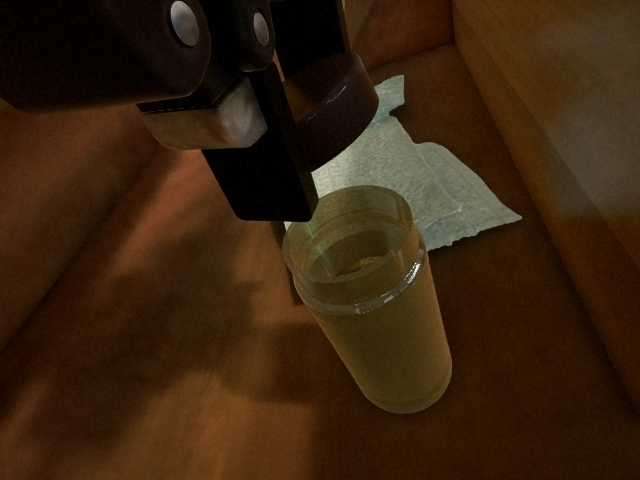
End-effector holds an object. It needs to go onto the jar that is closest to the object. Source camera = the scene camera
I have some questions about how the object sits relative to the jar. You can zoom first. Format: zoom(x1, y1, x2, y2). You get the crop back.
zoom(160, 40, 450, 330)
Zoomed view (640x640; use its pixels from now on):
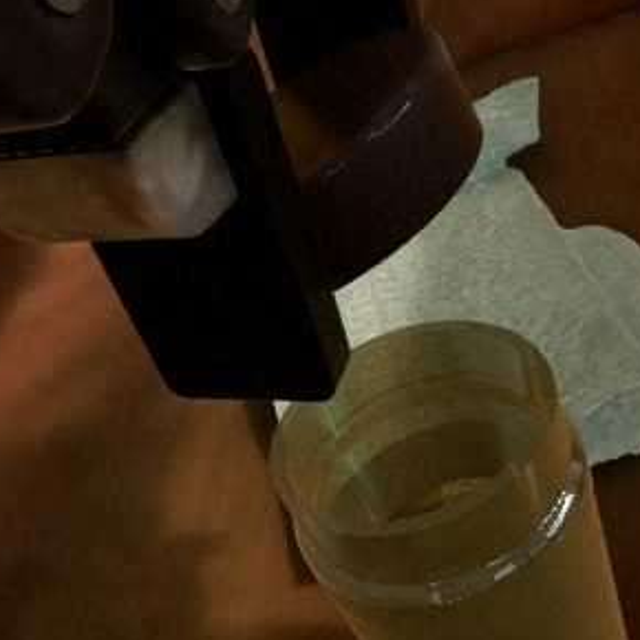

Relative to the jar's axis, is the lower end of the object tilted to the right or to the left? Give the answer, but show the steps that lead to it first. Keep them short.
Lower end at (328, 213)
10 mm back along its center line: (286, 147)
If it were straight, that would be at (300, 142)
The difference has a component of 14.0 px to the left
At about 8.13 px/mm, that's 14.0 / 8.13 = 1.7 mm
Its upper end leans asin(1.7 / 10) = 10° that way, so its lower end points to the right
Final answer: Right

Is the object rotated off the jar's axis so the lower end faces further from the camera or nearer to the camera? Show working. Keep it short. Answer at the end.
If it were straight, the object would be seen about 65° from end-on
It's seen about 70° from end-on
Its upper end leans 70 - 65 = 5° further from the camera, so its lower end points nearer to the camera
Final answer: Nearer

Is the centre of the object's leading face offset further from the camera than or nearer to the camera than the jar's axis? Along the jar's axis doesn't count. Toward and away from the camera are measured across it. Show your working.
Lower end at (328, 213), jar at (405, 415)
Gap along the axis ≈ 20.5 mm
Pushed straight on, it lands at (377, 334)
Its miss has a component of 85.1 px further from the camera
Scale that way ≈ 4.37 px/mm
Offset = 85.1 / 4.37 = 19.5 mm
Final answer: Further
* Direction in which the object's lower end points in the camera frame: [0.50, 0.66, 0.56]
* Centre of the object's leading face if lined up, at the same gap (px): (353, 286)
